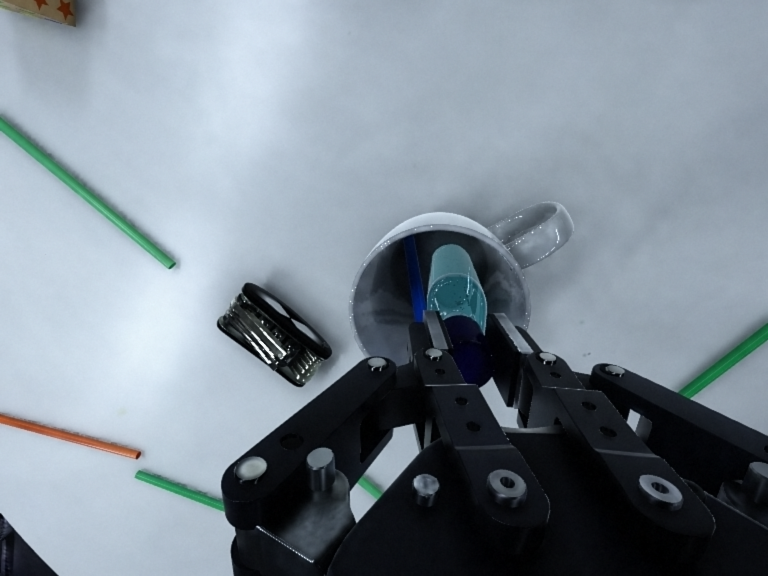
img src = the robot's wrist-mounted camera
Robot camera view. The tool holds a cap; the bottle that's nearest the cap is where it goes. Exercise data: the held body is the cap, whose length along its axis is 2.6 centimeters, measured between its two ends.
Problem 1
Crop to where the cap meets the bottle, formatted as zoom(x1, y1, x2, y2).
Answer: zoom(420, 260, 540, 380)
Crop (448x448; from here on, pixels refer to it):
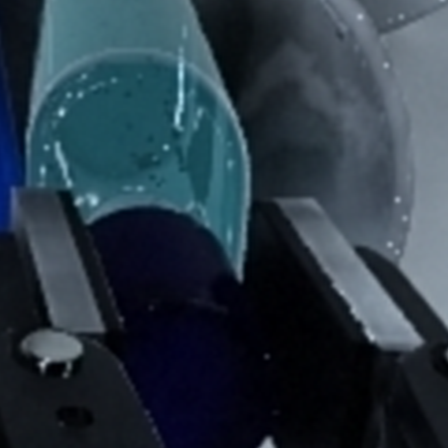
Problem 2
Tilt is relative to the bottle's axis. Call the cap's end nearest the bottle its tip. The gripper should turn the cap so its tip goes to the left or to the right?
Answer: So the tip goes to the right.
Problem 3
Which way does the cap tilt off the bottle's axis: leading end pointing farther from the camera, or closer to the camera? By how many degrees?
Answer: 2 degrees closer
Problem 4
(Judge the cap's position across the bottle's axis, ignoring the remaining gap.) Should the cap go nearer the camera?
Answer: No
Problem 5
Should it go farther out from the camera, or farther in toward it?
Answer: Farther out from the camera, 2.9 mm.
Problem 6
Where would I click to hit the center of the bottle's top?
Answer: (138, 245)
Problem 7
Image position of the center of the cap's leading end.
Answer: (141, 287)
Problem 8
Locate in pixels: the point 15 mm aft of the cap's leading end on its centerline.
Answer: (158, 347)
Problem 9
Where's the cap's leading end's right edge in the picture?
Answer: (233, 277)
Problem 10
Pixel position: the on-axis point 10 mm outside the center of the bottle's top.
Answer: (141, 276)
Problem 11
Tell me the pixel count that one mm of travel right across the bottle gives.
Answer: 7.4
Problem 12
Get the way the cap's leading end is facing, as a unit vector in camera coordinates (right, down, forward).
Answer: [0.06, -0.34, 0.94]
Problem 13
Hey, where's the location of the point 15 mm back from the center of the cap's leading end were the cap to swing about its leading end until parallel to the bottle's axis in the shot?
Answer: (147, 344)
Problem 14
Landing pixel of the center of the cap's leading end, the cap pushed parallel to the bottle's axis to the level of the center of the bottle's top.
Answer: (135, 226)
